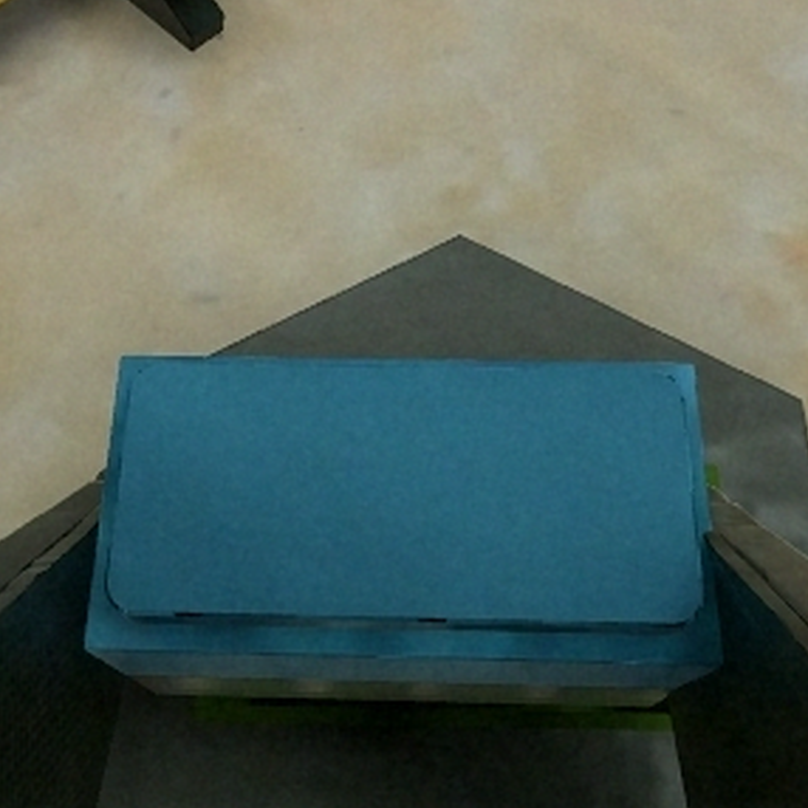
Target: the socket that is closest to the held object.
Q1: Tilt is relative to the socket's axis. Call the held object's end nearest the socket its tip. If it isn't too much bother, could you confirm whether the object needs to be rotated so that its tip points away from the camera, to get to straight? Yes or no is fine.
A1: No
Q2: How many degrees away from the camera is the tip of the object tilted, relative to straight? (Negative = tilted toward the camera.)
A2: 5°
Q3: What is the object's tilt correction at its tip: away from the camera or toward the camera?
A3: The tip needs 5° toward the camera.
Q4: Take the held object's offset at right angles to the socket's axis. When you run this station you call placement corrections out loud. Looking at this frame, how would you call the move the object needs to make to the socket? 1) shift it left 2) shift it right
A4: 2
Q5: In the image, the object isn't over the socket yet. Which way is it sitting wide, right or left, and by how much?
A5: Left, 9 mm
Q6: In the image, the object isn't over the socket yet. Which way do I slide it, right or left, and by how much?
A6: Right, 9 mm
